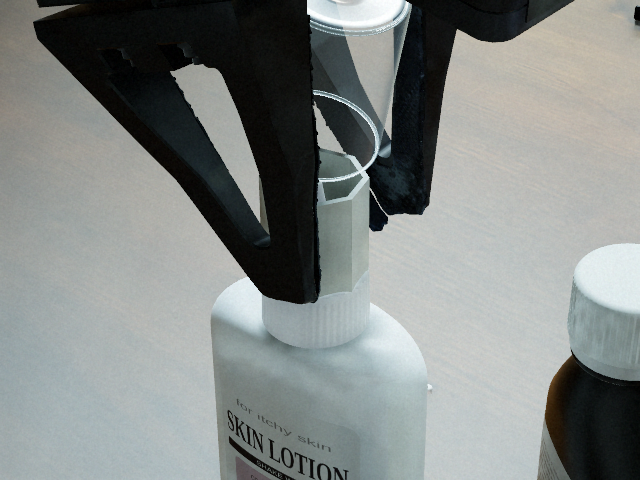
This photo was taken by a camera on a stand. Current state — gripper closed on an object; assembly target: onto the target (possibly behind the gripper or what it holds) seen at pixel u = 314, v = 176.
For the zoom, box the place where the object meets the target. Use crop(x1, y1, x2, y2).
crop(100, 0, 460, 360)
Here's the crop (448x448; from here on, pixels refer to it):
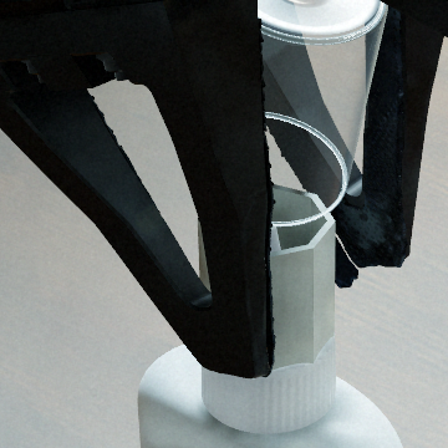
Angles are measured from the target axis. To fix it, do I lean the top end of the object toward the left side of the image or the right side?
Left side
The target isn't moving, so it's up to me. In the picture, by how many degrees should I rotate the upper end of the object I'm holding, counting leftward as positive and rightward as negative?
9°
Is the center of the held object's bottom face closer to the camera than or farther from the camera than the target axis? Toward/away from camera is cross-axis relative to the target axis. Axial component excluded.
closer
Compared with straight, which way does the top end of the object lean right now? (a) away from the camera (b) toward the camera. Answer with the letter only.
b
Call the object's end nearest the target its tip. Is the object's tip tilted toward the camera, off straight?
No.
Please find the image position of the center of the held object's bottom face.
[264, 168]
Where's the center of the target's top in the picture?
[266, 219]
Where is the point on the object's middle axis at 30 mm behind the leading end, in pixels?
[291, 40]
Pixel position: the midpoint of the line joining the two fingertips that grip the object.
[306, 306]
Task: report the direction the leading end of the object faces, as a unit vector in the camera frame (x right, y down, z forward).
[-0.16, 0.70, 0.70]
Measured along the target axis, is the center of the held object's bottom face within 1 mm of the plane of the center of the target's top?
no
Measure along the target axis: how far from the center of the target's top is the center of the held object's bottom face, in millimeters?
11.6 mm
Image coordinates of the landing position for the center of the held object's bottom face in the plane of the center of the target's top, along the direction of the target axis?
[265, 221]
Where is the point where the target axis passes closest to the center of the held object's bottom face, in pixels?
[265, 166]
